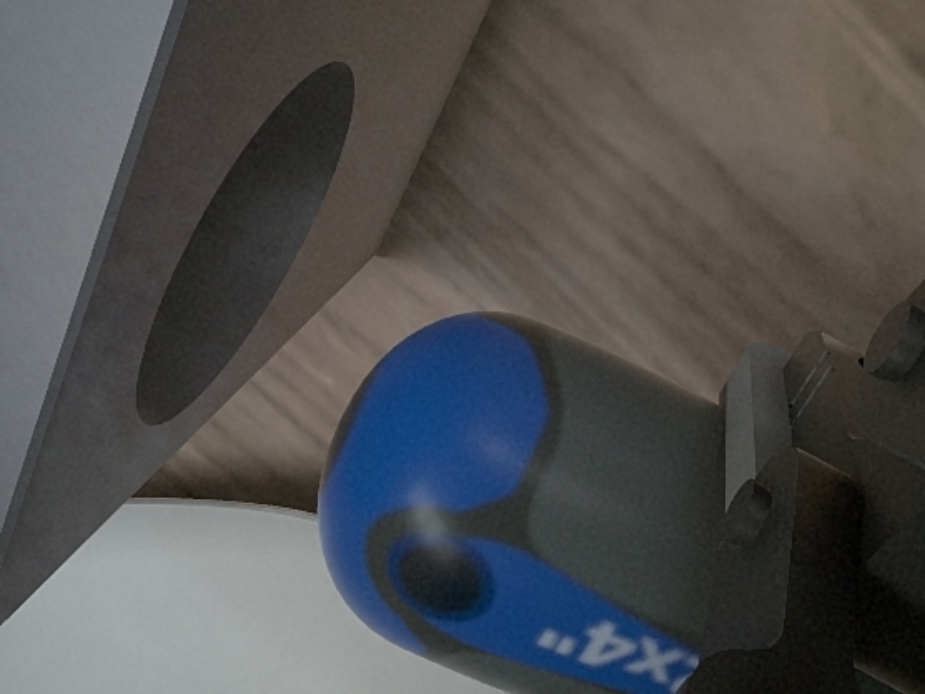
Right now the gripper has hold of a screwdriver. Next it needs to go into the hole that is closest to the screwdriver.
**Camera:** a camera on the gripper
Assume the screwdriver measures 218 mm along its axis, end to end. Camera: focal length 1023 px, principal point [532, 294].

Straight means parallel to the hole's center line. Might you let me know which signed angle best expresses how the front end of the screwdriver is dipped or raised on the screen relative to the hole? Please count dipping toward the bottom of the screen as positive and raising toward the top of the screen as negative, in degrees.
+4°
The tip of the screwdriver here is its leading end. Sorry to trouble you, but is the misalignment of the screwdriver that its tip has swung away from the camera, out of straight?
No
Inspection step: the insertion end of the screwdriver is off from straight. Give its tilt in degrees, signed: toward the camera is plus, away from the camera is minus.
5°
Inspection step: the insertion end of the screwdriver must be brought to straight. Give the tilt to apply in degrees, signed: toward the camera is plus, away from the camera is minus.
-5°
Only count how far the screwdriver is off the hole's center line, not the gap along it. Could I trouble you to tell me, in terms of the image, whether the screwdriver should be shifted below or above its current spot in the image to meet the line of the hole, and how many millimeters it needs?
Above, 12 mm
